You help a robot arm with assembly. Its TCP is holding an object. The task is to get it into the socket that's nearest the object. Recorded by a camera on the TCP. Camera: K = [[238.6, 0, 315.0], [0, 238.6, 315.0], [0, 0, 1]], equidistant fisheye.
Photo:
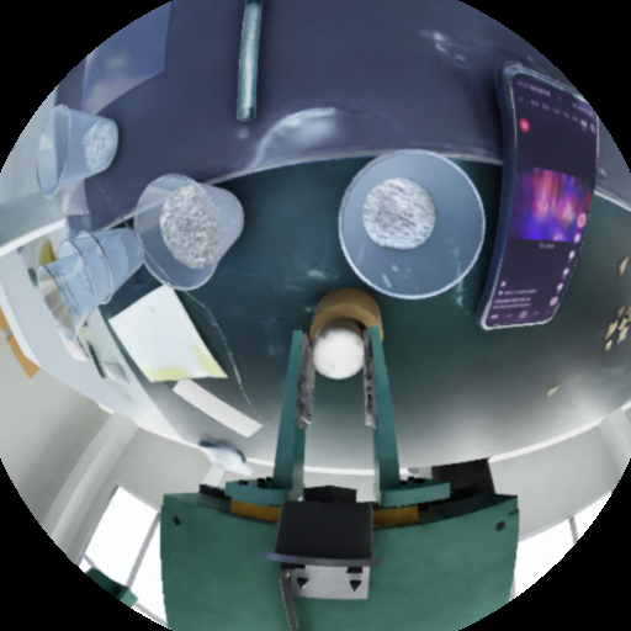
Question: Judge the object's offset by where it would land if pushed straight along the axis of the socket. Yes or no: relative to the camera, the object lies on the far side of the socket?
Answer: No
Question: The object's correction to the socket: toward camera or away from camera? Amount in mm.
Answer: Away from camera, 1.4 mm.
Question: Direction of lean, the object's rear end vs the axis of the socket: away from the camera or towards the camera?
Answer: Towards
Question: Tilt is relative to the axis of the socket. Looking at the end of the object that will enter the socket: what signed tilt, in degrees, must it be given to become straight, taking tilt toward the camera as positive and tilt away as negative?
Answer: 12°
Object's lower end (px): (339, 338)
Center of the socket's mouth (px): (346, 337)
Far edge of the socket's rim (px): (343, 355)
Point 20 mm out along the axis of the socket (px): (344, 358)
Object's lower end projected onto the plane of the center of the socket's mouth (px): (339, 334)
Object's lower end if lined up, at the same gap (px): (345, 341)
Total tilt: 12°
